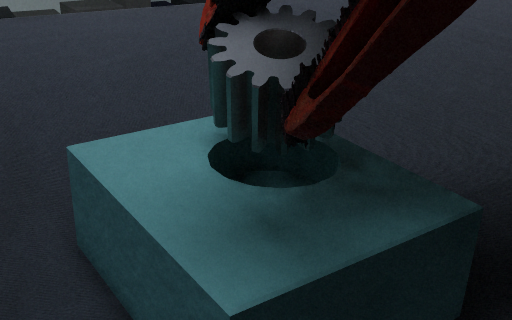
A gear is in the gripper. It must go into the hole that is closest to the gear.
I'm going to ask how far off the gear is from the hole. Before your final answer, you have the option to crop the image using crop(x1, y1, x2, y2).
crop(70, 0, 330, 260)
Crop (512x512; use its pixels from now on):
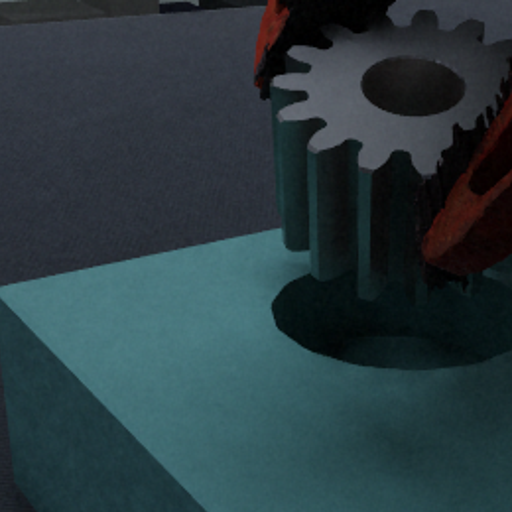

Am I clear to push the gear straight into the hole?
No. Swing the gear's upper end 21° away from the camera, pivoting on its leading end. Move the gear 6.2 mm towards the camera. Then push it straight in.
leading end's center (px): (406, 214)
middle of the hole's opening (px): (402, 309)
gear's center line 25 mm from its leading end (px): (413, 88)
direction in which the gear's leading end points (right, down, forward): [-0.01, 0.69, 0.72]
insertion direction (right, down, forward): [-0.03, 0.91, 0.42]
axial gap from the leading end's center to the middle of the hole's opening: 14.2 mm
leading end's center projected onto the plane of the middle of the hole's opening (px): (402, 294)
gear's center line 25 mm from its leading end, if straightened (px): (413, 63)
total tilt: 21°
